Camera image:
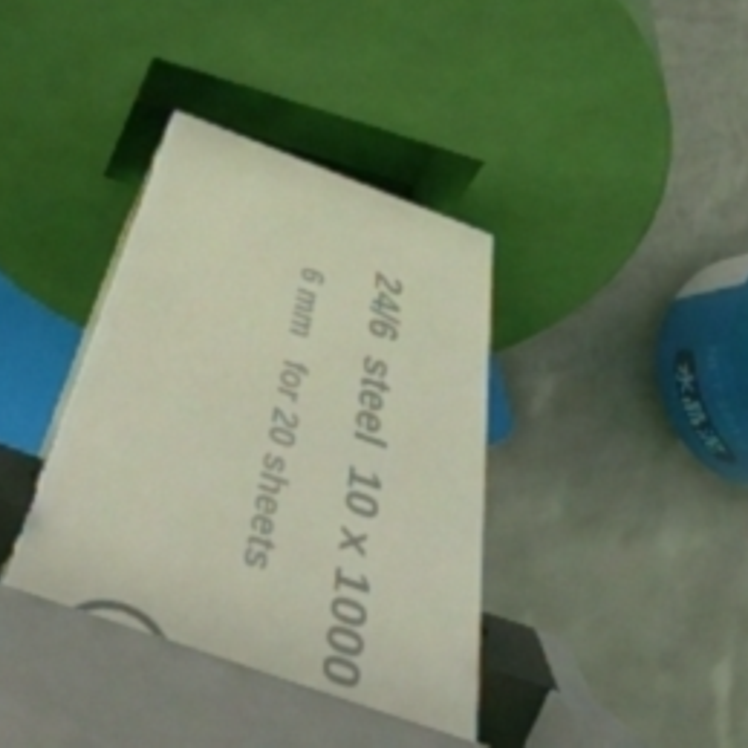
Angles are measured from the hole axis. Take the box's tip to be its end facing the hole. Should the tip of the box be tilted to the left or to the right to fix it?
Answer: The tip should be tilted to the left.

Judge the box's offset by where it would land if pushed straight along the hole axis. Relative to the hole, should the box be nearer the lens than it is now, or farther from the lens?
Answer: Nearer

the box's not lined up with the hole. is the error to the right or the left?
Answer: to the right

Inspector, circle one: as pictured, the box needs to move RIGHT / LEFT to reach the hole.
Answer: Left

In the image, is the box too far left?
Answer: No

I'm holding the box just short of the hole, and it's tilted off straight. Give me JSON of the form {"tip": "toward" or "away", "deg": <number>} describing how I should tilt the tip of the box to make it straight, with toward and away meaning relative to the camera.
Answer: {"tip": "toward", "deg": 9}

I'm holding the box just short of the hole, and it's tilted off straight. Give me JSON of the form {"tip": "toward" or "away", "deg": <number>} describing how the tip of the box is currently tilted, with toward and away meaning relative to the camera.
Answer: {"tip": "away", "deg": 9}

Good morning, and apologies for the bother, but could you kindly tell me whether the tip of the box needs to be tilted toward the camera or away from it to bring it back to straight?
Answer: Toward
